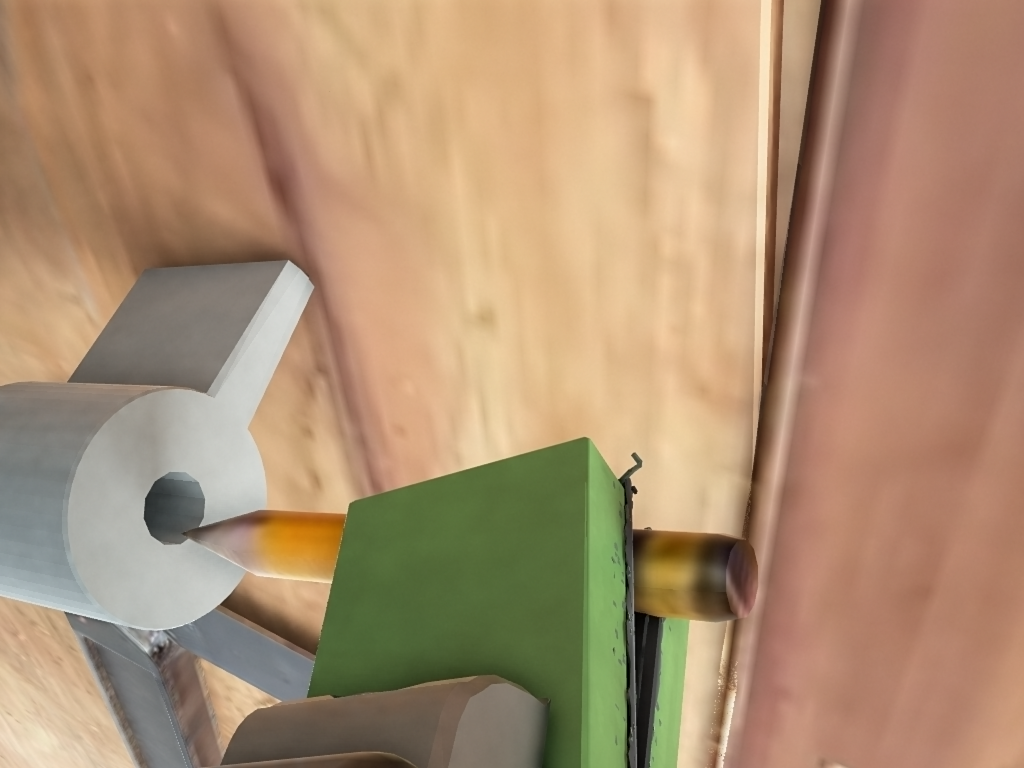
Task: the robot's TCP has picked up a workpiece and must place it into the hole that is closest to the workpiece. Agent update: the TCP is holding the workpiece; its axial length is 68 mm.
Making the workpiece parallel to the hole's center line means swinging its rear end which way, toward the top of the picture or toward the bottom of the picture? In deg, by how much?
down, 3 deg

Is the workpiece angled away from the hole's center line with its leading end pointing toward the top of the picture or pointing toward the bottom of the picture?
down

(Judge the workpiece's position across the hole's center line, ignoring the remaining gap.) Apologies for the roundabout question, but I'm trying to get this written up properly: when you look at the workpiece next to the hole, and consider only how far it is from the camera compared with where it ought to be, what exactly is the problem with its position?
It's too close to the camera

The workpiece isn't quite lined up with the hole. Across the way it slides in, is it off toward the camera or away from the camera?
toward

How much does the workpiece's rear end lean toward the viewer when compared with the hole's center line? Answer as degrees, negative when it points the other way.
-2
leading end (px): [181, 533]
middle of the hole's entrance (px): [175, 508]
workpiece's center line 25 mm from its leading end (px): [345, 546]
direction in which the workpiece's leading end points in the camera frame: [-0.82, 0.02, 0.57]
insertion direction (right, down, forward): [-0.80, -0.02, 0.60]
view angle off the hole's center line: 38 deg
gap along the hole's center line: 4.3 mm
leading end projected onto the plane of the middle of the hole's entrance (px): [157, 530]
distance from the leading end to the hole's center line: 3.3 mm
